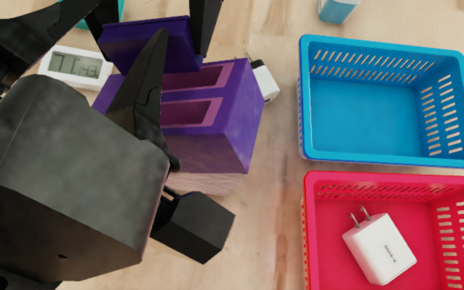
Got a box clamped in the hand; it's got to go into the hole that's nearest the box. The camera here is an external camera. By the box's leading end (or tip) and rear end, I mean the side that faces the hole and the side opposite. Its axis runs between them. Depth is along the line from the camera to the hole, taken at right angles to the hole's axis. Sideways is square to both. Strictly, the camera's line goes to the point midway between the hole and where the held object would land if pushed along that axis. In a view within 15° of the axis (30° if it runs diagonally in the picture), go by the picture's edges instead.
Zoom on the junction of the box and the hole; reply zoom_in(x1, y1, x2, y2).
zoom_in(90, 0, 280, 190)
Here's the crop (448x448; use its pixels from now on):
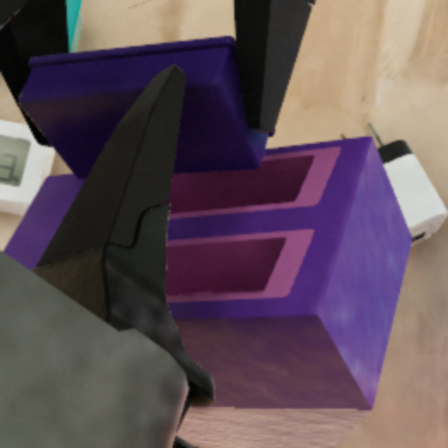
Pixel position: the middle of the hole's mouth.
[210, 187]
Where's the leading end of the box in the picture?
[174, 157]
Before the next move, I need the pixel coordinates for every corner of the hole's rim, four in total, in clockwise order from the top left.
[133, 176], [315, 154], [299, 201], [112, 219]
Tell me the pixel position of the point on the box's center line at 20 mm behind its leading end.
[141, 104]
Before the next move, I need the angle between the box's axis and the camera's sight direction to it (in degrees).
50
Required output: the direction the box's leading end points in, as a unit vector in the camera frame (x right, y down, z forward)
[0.26, 0.50, 0.83]
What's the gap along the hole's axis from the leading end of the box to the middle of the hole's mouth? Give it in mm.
11 mm
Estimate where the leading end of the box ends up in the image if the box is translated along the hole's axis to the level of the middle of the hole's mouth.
[192, 186]
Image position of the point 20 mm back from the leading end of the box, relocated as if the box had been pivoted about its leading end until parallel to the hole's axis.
[137, 99]
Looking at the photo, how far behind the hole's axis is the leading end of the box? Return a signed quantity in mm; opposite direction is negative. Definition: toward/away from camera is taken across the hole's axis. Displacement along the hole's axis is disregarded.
5
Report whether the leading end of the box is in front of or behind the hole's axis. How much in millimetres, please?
5 mm behind
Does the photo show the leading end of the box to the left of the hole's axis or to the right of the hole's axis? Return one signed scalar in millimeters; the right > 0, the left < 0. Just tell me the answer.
-4
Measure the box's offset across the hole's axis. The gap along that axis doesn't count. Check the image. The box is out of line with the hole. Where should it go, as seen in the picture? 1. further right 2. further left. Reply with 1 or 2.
1
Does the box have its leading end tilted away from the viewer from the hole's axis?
yes
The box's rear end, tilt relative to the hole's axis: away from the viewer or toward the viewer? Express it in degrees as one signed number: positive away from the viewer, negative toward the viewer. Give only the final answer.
-9
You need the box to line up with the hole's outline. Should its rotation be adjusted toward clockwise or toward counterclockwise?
It should be adjusted toward clockwise.
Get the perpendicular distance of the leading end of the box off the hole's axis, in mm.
7
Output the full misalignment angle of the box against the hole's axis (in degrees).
9
